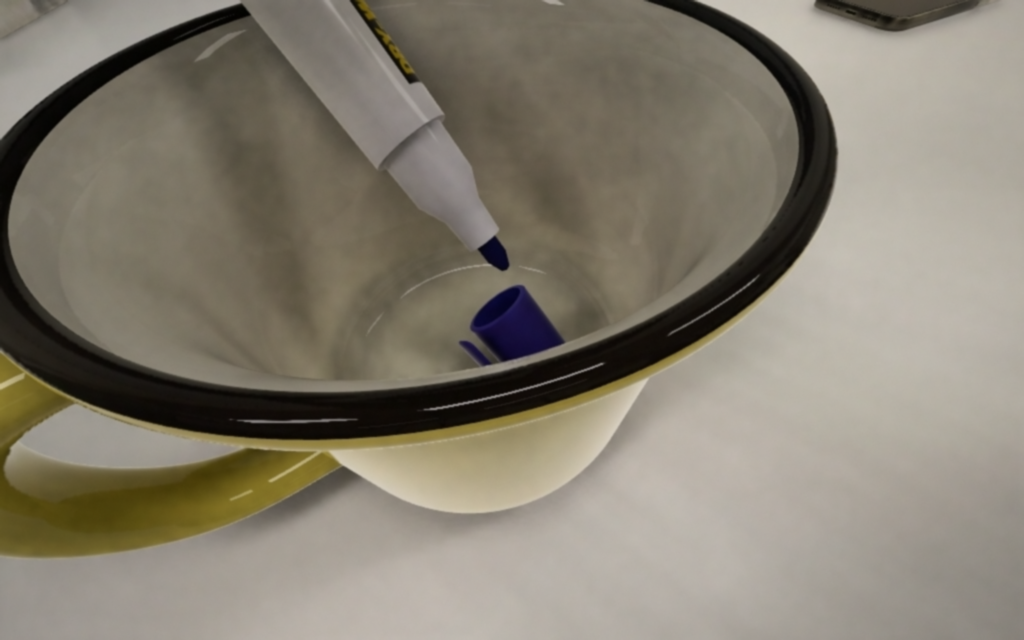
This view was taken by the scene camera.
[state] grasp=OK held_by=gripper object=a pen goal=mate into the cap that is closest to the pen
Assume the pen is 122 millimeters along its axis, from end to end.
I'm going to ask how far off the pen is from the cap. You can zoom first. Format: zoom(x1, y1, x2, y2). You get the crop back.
zoom(420, 190, 640, 410)
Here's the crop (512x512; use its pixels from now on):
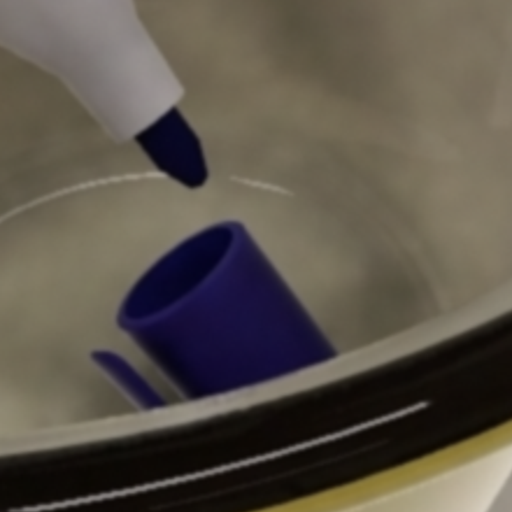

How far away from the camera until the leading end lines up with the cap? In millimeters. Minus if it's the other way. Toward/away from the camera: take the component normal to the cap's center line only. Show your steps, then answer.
Leading end at (202, 185), cap at (177, 271)
Gap along the axis ≈ 6.7 mm
Pushed straight in, it lands at (246, 242)
Its miss has a component of 20.0 px nearer to the camera
Scale that way ≈ 3.45 px/mm
Offset = 20.0 / 3.45 = 5.8 mm
Answer: +5.8
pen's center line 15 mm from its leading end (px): (94, 42)
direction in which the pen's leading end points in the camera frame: [0.58, 0.73, 0.36]
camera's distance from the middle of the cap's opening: 8.1 cm
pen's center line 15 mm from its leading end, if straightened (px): (93, 43)
